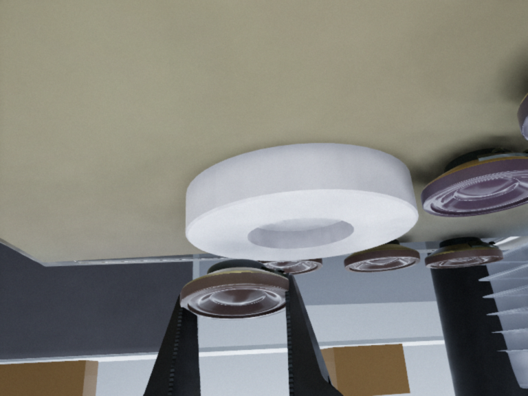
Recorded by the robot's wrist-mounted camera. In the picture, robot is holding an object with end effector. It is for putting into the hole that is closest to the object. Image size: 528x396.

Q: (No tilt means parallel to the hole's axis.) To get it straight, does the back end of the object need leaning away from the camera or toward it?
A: Away from the camera
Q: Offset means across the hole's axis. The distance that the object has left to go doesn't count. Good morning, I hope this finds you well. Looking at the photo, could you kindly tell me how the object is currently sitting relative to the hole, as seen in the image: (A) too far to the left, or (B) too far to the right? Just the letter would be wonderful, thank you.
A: A
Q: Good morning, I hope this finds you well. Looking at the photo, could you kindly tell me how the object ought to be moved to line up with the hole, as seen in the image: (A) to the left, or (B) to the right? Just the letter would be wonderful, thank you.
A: B
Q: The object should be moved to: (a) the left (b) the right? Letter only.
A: b
